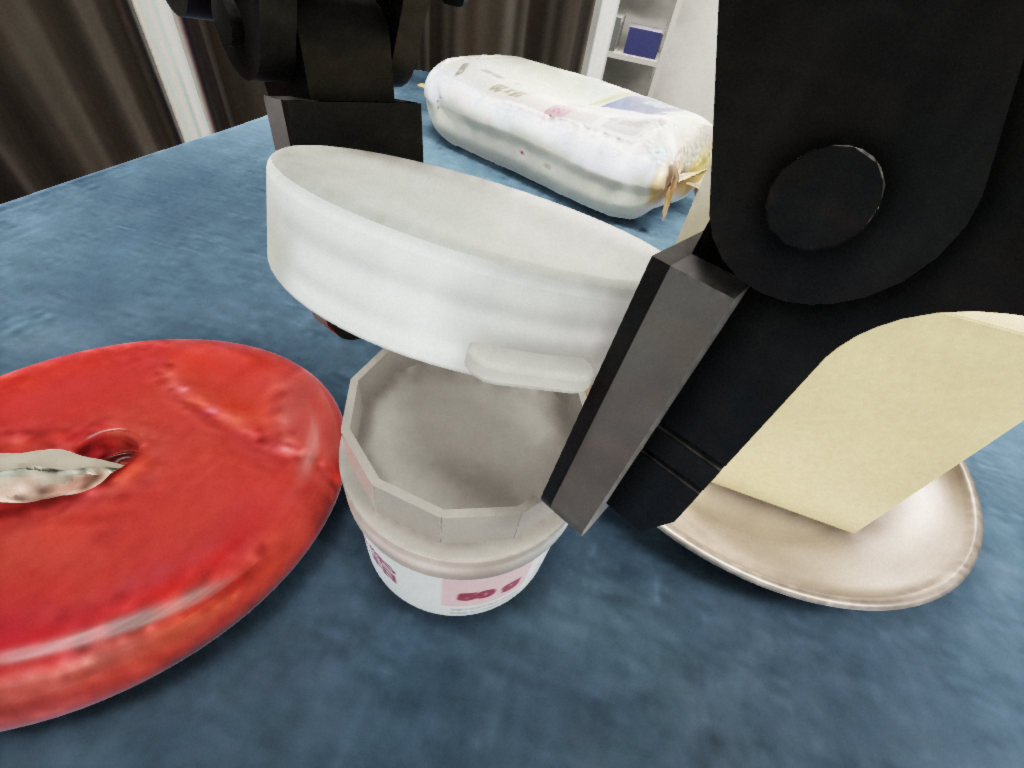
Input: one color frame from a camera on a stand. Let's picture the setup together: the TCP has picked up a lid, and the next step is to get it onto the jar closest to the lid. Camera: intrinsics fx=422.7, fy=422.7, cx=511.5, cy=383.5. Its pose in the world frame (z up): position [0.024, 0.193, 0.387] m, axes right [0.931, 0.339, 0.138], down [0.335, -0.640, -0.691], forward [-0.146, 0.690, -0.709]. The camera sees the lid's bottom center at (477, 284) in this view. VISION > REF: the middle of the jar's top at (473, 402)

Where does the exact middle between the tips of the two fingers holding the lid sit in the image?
(471, 375)
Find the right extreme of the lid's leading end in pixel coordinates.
(643, 328)
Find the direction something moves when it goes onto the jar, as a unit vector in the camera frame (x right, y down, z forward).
[-0.14, 0.69, 0.71]
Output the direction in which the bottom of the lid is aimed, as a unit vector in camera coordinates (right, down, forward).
[-0.27, 0.82, 0.49]
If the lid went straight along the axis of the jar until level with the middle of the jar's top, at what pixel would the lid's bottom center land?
(466, 400)
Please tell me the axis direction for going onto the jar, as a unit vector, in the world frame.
[0.00, 0.00, -1.00]
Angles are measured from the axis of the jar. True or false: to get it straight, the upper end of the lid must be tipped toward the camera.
True
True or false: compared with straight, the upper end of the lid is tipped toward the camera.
False
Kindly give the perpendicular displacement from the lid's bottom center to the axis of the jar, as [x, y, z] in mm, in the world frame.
[1.2, 0.2, 0.0]
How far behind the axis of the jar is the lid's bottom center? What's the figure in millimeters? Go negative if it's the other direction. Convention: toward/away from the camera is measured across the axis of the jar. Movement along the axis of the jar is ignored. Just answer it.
0.3
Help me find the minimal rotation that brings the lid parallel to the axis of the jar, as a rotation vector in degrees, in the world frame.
[16, -3, 0]
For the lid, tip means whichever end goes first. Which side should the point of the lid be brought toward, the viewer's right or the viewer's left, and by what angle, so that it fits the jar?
The viewer's right, 8.2°
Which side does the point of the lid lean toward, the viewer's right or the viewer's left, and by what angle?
The viewer's left, 8.2°
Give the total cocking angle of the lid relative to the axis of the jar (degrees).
16.5
